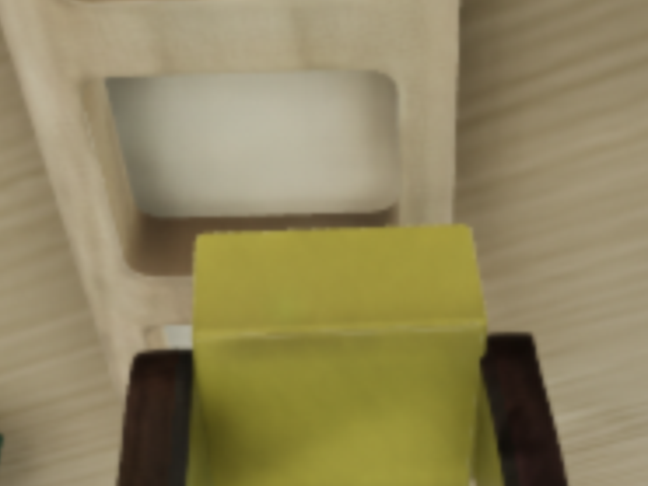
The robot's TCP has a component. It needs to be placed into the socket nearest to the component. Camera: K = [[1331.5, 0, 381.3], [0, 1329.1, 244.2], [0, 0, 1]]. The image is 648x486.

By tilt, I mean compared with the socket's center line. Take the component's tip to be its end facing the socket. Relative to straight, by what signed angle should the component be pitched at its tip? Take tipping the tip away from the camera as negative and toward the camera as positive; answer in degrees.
+7°
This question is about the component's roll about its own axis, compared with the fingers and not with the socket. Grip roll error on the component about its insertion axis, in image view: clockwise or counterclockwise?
clockwise
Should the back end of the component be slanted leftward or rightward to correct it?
It should be slanted leftward.
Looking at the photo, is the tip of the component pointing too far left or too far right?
It's pointing too far left.
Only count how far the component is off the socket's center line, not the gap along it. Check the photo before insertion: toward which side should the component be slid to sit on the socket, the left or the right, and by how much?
The left, 10.9 mm
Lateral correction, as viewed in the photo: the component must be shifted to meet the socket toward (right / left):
Left
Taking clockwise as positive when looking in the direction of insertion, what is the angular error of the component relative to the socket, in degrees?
2°
